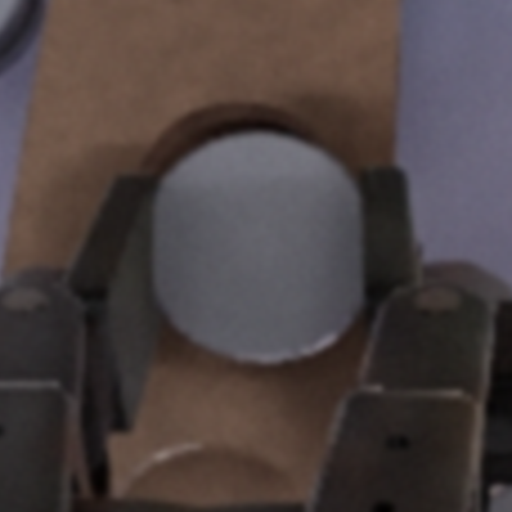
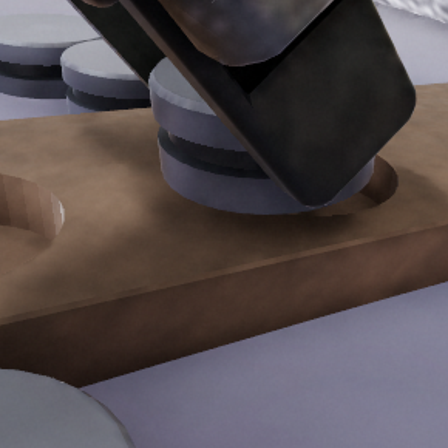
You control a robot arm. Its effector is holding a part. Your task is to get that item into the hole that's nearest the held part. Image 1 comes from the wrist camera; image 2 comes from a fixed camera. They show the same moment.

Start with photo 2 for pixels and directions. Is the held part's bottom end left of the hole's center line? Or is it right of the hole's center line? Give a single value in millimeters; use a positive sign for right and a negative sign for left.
-5.5

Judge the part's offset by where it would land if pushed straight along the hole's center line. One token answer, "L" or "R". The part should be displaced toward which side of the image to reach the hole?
R

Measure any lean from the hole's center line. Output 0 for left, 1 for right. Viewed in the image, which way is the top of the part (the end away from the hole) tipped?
0

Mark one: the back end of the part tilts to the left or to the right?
left

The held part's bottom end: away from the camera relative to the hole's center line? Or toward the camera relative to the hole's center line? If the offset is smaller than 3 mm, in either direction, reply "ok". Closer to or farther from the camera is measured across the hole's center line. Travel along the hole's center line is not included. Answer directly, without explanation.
Toward

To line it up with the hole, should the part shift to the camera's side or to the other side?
the other side

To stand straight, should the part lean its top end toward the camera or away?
away

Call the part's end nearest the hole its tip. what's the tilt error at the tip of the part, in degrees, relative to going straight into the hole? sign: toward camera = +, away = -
-2°

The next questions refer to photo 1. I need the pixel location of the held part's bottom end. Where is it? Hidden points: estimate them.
[268, 256]

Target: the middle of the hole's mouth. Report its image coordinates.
[237, 200]

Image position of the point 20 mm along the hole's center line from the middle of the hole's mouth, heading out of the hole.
[222, 169]

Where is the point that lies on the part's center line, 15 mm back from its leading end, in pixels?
[258, 244]

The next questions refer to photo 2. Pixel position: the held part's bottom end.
[269, 167]

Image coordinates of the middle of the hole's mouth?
[301, 169]

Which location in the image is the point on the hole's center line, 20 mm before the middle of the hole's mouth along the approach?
[311, 56]

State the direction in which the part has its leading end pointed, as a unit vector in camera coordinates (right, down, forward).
[-0.04, 0.84, 0.55]

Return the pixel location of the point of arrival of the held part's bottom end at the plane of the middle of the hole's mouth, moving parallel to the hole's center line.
[267, 191]

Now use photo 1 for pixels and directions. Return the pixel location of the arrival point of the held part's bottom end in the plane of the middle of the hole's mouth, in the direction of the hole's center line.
[270, 261]

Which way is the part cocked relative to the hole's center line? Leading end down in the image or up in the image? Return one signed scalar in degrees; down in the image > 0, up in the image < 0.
-4

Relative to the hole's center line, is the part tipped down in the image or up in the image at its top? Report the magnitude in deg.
Down, 4 degrees

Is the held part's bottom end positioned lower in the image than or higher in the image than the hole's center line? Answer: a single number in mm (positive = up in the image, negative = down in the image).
-9.9

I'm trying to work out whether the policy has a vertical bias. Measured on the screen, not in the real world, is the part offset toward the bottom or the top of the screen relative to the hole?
Bottom
